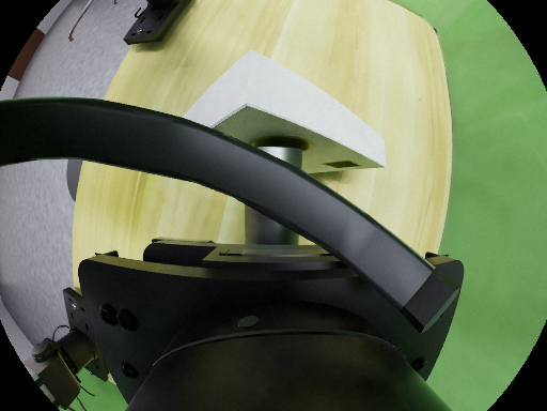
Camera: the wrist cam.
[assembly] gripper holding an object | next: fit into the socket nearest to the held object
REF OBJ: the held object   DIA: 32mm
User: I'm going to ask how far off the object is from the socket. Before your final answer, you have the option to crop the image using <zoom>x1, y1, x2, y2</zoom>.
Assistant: <zoom>160, 50, 360, 250</zoom>
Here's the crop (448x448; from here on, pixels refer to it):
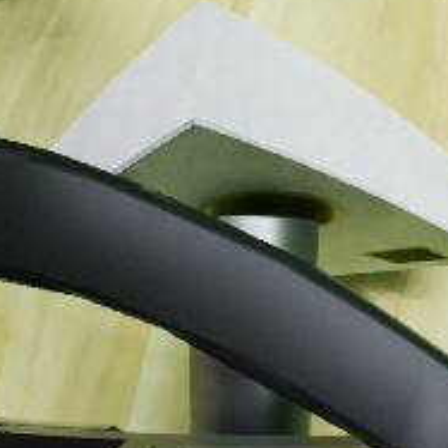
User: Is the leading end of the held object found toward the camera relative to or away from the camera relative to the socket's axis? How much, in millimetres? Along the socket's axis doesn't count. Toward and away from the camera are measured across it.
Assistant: Can't tell exactly from this view: probably between 5 mm toward and 5 mm away. I'd look again from closer, or from another side.
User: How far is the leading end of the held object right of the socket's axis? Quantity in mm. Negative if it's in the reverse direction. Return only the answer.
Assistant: -4
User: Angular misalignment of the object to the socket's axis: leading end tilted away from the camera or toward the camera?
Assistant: Toward
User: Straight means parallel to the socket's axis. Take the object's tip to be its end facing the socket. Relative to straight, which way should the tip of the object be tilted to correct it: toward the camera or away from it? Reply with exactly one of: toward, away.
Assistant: away
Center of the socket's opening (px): (272, 214)
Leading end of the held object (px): (254, 222)
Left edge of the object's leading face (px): (191, 221)
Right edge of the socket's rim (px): (335, 216)
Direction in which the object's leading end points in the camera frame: [0.03, -0.99, -0.15]
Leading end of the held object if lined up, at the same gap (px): (271, 225)
